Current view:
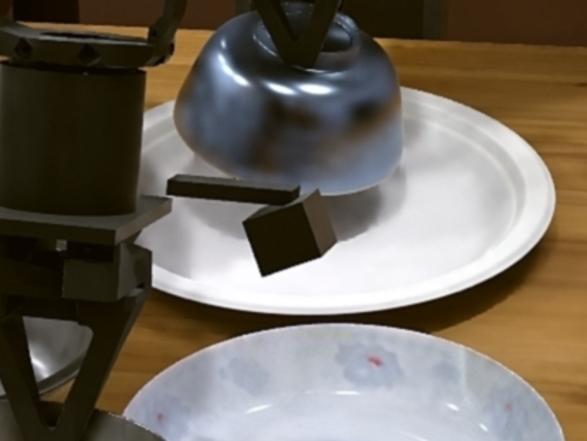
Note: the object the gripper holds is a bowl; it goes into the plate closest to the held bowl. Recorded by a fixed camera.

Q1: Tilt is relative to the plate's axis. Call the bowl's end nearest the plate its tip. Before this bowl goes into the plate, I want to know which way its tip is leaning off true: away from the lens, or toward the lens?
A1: Away from the lens
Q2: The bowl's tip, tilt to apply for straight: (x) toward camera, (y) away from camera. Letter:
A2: x
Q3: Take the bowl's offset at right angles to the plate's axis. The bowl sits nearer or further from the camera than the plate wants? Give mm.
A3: Further, 24.6 mm.
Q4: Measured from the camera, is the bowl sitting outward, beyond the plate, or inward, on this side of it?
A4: Outward
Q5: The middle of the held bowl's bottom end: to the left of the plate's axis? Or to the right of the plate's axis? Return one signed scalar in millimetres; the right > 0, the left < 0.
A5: -11.7
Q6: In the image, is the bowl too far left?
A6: Yes
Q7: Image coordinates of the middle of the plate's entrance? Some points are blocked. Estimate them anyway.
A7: [311, 186]
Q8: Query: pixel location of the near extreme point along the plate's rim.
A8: [313, 299]
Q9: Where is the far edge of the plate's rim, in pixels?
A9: [310, 89]
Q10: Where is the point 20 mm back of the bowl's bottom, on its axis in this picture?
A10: [295, 97]
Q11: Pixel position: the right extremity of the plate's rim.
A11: [526, 186]
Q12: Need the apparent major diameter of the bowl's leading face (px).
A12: 232 px
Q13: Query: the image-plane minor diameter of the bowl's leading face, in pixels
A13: 118 px
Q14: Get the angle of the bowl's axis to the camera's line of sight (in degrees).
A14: 59 degrees
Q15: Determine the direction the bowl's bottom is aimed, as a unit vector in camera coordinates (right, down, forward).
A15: [-0.17, 0.84, 0.52]
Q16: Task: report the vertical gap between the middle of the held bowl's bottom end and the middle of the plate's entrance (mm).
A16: 16.8 mm
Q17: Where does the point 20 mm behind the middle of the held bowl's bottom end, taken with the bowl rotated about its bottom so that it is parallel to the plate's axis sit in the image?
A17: [287, 96]
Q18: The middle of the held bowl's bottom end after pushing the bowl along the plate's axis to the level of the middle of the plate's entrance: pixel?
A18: [287, 162]
